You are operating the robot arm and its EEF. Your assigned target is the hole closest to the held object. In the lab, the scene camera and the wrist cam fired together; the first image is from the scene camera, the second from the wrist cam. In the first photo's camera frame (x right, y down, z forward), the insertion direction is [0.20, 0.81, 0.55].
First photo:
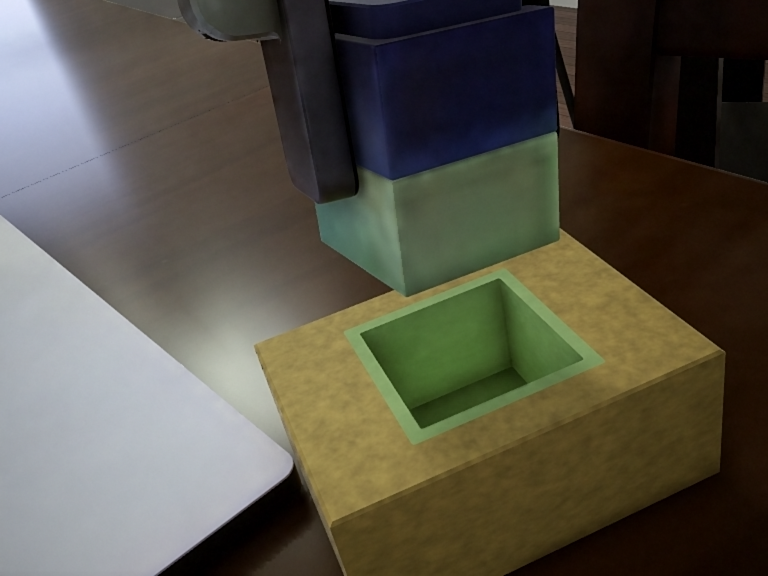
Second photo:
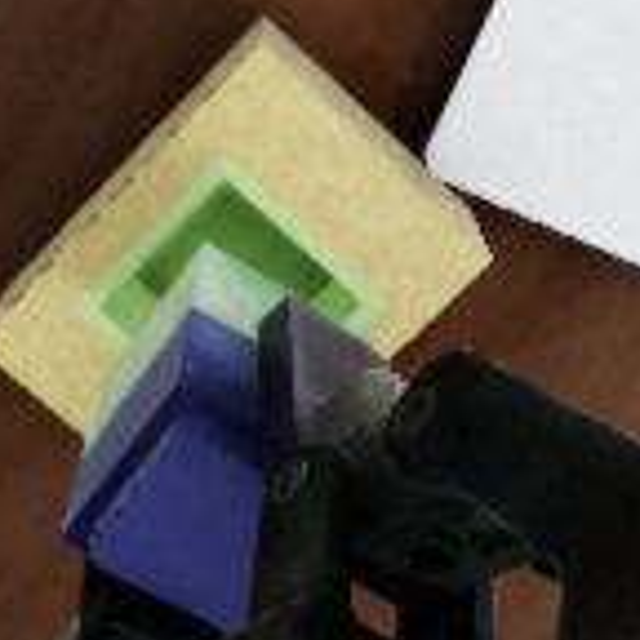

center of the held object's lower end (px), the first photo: x=435, y=241
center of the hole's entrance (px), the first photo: x=464, y=345
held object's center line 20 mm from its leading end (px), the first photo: x=424, y=134
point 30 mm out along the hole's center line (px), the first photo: x=440, y=214
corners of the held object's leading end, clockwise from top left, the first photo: x=320, y=241, x=457, y=196, x=561, y=241, x=406, y=299
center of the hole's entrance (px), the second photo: x=229, y=306
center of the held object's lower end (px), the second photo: x=236, y=363
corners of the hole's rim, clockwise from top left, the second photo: x=224, y=177, x=364, y=303, x=235, y=426, x=97, y=308
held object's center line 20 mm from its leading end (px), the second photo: x=228, y=437
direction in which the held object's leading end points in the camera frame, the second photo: [0.01, -0.35, 0.94]
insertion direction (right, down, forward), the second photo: [0.00, -0.21, 0.98]
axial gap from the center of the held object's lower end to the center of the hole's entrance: 24 mm
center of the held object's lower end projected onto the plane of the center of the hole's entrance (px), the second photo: x=242, y=308
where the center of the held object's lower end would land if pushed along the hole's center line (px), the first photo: x=455, y=343
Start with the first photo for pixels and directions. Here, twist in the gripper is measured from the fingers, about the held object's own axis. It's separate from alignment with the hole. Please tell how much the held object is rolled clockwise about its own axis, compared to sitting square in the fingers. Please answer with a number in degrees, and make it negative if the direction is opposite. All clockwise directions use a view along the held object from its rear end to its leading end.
-9
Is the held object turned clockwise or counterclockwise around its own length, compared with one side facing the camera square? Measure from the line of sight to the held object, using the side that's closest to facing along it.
counterclockwise
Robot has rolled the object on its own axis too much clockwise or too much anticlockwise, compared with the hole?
anticlockwise
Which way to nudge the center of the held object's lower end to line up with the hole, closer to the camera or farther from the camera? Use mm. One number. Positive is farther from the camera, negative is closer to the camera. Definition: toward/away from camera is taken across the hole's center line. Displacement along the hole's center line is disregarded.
-1
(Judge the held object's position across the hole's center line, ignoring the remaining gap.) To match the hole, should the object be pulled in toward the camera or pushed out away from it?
Pulled in
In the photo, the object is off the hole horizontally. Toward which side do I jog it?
The right side
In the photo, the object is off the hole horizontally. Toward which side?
The left side
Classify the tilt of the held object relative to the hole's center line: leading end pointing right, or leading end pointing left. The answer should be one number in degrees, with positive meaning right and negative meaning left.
-5
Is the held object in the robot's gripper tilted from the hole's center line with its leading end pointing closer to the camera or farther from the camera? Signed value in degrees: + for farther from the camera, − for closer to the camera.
-7
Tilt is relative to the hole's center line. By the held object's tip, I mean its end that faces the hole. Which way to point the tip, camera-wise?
Away from the camera.
